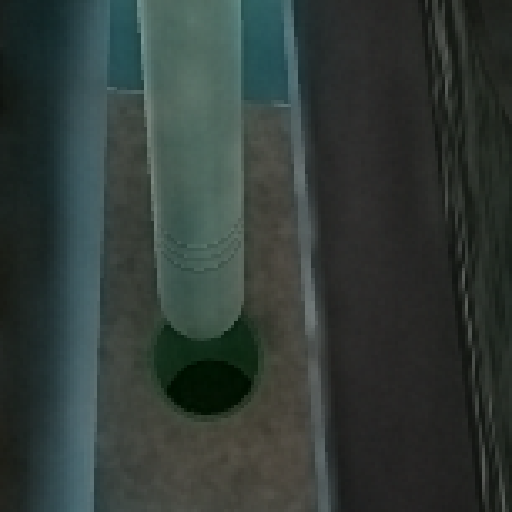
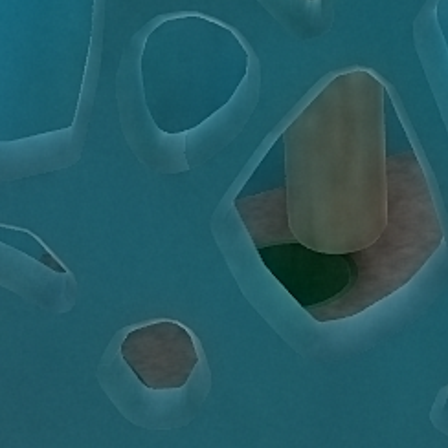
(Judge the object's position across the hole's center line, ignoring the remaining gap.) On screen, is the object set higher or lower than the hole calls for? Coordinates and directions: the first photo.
higher

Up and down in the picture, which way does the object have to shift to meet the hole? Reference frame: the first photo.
Down

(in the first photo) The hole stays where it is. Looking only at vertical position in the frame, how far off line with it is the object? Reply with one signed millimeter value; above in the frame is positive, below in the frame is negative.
+3 mm
